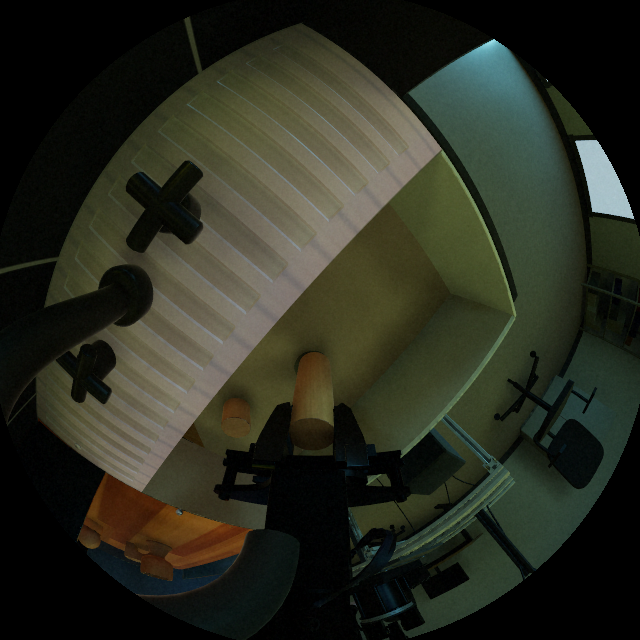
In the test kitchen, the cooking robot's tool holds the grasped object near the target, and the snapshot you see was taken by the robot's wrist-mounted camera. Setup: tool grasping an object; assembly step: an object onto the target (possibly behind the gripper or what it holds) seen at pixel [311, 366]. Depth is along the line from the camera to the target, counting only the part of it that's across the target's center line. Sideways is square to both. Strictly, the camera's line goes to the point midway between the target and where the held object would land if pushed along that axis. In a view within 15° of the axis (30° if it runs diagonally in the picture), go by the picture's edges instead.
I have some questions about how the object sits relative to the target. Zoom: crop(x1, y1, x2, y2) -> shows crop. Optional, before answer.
crop(240, 300, 400, 460)
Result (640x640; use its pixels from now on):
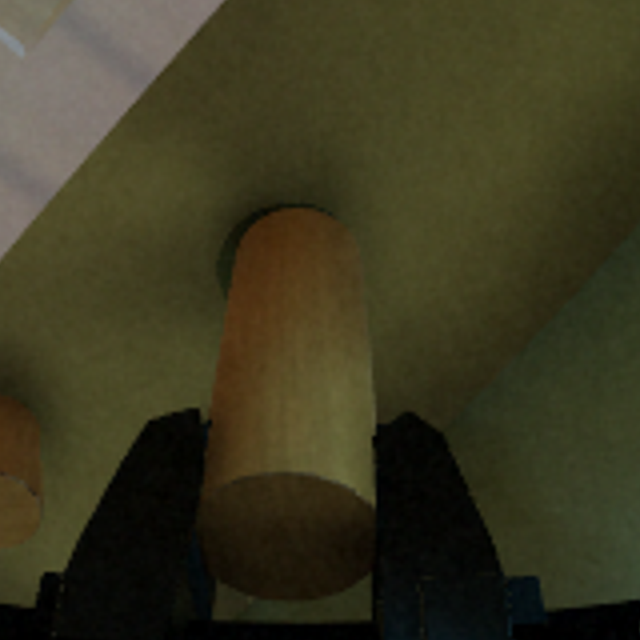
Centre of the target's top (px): (286, 265)
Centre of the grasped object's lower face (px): (298, 263)
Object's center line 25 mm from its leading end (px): (296, 321)
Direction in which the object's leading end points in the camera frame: [0.00, -0.29, 0.96]
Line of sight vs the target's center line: 33°
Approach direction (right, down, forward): [-0.26, -0.31, 0.91]
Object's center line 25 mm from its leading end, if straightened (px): (327, 321)
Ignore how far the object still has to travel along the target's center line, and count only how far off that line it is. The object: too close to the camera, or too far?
Too close
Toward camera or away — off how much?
5.8 mm toward the camera.
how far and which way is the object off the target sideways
2.9 mm right
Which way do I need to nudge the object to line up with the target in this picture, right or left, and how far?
Left, 2.9 mm
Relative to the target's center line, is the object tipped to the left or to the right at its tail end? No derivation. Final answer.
Left
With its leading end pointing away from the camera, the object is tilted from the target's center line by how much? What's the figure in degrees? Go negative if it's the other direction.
7
